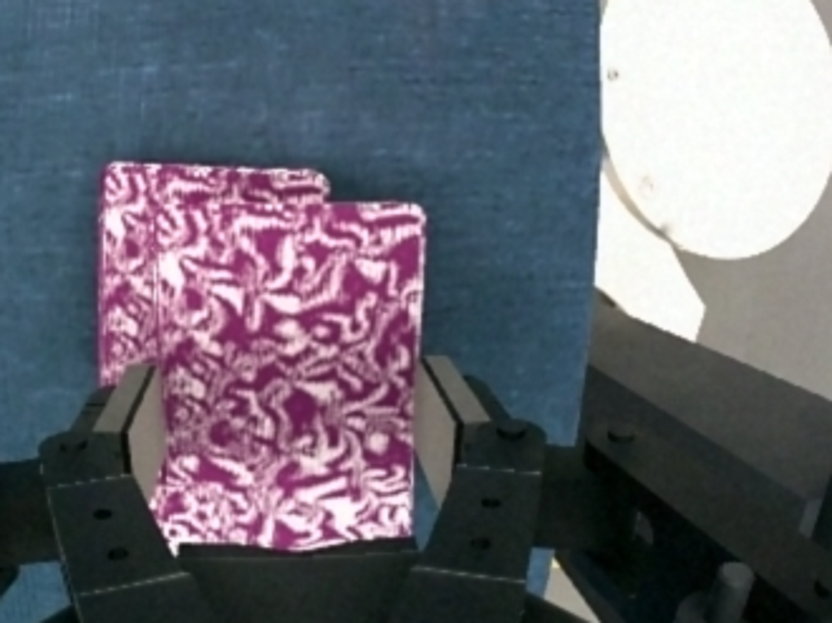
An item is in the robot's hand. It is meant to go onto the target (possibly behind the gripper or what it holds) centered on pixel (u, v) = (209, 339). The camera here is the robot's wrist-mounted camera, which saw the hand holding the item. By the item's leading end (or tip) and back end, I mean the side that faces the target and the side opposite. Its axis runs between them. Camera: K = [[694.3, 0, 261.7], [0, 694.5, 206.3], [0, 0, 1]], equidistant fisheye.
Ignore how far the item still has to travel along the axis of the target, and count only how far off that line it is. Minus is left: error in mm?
20.6 mm

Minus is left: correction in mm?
-20.6 mm

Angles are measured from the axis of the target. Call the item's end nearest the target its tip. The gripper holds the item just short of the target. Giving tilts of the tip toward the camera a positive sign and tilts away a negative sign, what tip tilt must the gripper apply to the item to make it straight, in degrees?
-5°

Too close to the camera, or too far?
Too far.

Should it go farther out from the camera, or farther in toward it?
Farther in toward the camera, 6.1 mm.

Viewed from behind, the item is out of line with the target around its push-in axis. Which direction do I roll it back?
Clockwise

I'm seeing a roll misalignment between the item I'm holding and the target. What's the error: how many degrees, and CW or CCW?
4° CCW
